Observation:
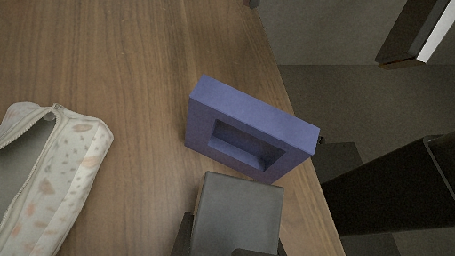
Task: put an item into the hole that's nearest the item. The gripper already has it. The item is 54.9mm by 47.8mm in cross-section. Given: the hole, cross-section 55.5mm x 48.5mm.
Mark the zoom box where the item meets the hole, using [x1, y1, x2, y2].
[130, 36, 350, 256]
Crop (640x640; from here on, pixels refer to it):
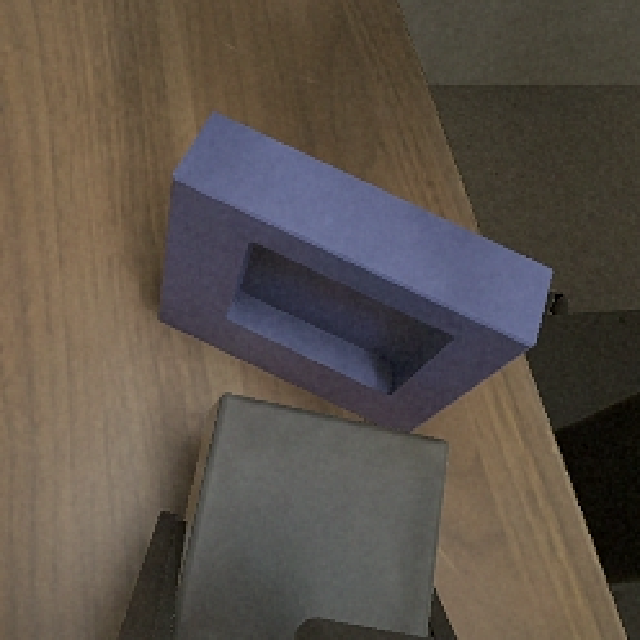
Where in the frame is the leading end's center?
(317, 421)
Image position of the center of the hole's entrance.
(327, 326)
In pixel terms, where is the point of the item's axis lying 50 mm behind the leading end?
(280, 629)
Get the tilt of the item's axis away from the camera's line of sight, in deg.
84.7°
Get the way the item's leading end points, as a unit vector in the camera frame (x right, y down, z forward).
[0.19, -0.94, 0.29]
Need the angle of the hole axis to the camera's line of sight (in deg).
63.1°
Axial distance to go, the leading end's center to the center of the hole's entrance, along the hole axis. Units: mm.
25 mm
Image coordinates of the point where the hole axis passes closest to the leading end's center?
(294, 405)
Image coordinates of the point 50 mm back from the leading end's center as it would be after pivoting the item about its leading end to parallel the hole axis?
(239, 619)
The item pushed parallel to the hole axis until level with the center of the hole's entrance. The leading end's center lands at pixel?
(348, 343)
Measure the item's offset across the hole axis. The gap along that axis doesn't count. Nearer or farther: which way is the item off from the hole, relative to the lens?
Farther
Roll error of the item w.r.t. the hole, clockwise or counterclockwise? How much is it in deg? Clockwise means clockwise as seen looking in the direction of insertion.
clockwise, 1.6°
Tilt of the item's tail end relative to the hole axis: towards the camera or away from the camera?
away
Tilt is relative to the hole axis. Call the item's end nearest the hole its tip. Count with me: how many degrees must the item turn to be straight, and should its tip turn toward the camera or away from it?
13.9 degrees, away from the camera.
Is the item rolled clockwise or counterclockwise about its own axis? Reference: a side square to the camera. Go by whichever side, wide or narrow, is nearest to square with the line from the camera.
clockwise
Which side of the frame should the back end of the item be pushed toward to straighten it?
Left
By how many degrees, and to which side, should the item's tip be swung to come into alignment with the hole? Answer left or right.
12.0 degrees, right
